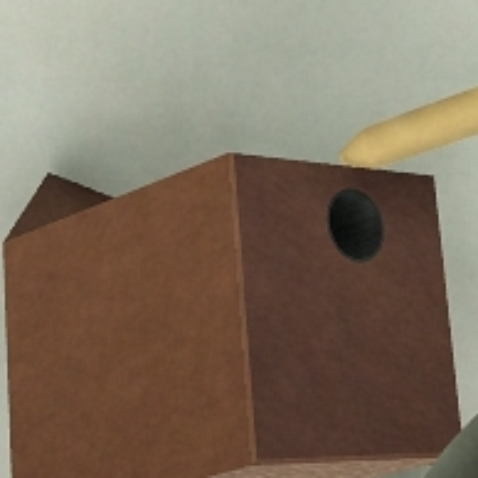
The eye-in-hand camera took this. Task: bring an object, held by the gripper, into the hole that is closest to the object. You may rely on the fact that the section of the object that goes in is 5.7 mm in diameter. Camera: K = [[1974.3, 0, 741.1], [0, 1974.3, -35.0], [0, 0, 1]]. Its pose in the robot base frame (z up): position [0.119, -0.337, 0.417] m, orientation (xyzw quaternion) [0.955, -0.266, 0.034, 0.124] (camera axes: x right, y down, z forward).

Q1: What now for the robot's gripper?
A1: Tilt the object's tail end 3 deg toward the viewer, pivoting on its leading end. Shift the object 8.8 mm toward the bottom of the picture and 3.6 mm away from the viewer. Then slide it straight in.
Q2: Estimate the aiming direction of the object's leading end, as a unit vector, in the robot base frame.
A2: [-0.85, 0.03, -0.52]
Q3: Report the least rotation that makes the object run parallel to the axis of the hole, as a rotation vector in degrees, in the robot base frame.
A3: [-1, -2, 2]
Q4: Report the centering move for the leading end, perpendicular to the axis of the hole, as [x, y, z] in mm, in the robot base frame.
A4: [0.2, -9.5, -0.3]
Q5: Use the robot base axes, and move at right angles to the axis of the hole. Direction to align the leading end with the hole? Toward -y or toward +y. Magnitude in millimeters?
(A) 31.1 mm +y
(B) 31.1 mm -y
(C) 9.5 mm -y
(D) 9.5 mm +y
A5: C
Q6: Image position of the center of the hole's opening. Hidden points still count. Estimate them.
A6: (355, 225)
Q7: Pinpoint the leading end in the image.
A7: (344, 157)
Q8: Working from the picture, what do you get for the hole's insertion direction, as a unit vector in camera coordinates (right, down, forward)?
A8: [-0.79, 0.31, 0.54]
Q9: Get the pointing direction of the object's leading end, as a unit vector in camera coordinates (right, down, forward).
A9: [-0.82, 0.30, 0.50]
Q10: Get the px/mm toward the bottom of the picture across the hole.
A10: 7.6
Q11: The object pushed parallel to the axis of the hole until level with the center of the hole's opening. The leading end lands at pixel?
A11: (314, 168)
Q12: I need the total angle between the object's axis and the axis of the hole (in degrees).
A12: 3 deg
